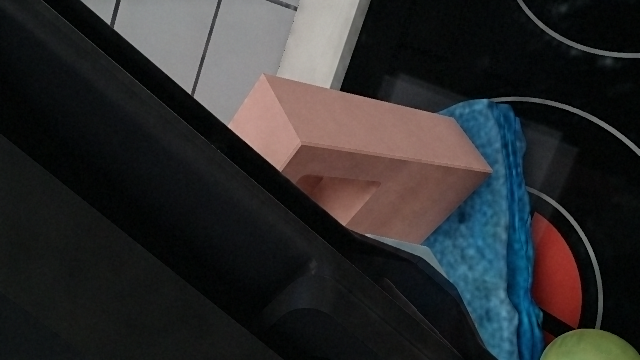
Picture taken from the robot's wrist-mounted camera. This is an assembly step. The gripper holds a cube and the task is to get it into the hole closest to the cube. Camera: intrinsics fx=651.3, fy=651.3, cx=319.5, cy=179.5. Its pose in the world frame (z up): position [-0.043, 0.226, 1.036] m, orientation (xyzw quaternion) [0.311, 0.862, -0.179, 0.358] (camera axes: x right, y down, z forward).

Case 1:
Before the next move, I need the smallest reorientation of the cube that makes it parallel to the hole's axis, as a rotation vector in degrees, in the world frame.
[-4, 0, -2]

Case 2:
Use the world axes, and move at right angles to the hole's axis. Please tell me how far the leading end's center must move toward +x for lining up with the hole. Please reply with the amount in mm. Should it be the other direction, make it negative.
-2

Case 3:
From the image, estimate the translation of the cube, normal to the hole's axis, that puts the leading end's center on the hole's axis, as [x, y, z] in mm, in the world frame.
[-2.1, 0.0, 10.0]

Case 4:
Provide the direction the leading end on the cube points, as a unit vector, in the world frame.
[0.04, -1.00, -0.08]

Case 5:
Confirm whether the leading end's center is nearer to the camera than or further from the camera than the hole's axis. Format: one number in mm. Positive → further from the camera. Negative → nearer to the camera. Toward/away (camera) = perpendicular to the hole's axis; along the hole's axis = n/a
+9

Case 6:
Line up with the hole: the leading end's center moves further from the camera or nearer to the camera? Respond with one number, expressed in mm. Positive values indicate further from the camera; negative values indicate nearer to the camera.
-9

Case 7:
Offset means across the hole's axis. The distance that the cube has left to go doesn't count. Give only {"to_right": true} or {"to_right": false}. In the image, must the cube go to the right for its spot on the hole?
{"to_right": false}

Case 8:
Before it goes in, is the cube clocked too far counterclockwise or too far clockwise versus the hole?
clockwise

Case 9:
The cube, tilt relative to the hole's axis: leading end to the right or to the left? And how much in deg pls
0.9 deg right

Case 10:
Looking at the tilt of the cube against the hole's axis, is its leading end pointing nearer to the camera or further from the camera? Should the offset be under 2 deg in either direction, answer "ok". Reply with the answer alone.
further

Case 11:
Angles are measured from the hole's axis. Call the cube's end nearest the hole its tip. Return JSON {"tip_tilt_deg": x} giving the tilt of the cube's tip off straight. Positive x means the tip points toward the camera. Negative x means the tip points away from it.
{"tip_tilt_deg": -4.9}

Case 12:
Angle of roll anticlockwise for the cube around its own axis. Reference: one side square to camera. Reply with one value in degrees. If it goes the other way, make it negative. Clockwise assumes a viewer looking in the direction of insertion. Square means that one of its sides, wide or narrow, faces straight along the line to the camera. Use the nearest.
+32.0

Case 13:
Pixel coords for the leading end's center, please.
x=365, y=270

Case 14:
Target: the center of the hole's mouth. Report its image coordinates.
x=313, y=215

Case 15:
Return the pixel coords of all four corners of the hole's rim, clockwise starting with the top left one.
x=303, y=173, x=383, y=182, x=322, y=250, x=242, y=250

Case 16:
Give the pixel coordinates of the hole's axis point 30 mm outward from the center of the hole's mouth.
x=371, y=326

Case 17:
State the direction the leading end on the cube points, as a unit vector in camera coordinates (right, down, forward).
[-0.37, -0.71, 0.60]

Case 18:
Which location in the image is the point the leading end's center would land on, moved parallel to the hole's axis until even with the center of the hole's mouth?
x=339, y=223

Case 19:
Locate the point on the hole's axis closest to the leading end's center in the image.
x=339, y=265
